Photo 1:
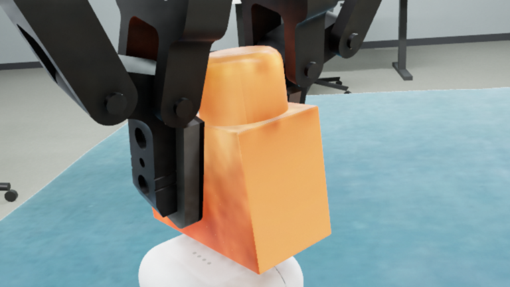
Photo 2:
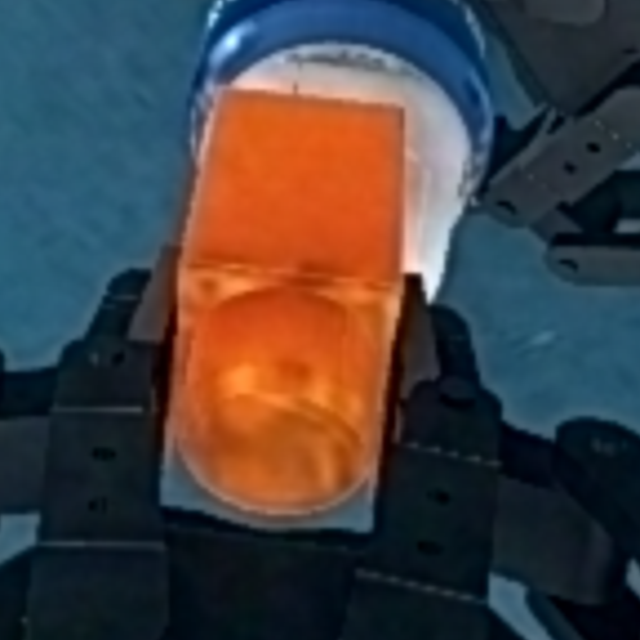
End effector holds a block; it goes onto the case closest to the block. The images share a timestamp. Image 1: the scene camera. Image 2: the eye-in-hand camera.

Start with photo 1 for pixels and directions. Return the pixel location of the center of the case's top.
[216, 251]

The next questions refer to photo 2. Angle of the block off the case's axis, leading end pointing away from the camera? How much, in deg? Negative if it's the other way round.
-4

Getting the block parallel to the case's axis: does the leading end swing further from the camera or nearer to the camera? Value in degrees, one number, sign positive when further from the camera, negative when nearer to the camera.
4

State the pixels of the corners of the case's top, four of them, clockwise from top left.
[243, 124], [439, 150], [405, 332], [227, 306]

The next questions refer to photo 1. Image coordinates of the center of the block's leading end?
[235, 225]

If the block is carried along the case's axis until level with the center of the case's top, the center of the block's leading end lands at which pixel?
[237, 249]

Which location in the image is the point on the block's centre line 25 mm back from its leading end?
[223, 155]

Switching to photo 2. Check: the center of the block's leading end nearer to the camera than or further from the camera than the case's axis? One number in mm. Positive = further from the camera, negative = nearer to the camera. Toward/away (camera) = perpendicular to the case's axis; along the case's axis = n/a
-4.8

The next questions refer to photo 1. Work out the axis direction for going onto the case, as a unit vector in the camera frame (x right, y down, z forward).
[0.08, 0.94, 0.33]

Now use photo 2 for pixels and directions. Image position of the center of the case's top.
[327, 232]

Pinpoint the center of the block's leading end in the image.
[294, 239]

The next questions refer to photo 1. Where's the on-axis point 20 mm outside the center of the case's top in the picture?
[210, 198]

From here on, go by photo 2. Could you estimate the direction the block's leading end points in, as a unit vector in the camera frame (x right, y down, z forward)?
[0.11, -0.57, 0.81]

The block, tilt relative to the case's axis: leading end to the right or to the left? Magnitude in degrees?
Left, 1 degree

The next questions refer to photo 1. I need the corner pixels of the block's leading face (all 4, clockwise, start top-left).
[153, 218], [218, 191], [332, 234], [259, 276]

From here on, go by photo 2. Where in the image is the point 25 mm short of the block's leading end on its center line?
[282, 347]

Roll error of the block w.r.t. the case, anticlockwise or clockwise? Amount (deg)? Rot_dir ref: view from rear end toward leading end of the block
0 degrees

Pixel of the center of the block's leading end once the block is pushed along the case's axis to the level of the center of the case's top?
[299, 207]
